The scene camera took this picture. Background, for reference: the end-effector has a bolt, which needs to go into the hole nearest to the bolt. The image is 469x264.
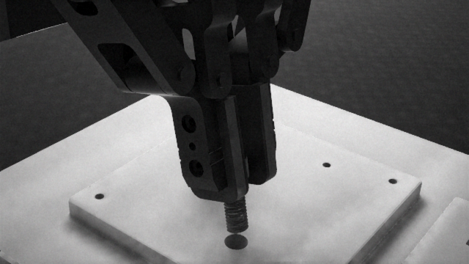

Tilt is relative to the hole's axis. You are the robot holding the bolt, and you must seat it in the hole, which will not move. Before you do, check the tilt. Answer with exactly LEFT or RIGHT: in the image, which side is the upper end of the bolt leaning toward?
LEFT
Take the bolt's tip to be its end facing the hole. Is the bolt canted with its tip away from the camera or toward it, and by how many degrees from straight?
Tip toward the camera, 14°
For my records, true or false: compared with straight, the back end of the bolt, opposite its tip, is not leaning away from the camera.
False
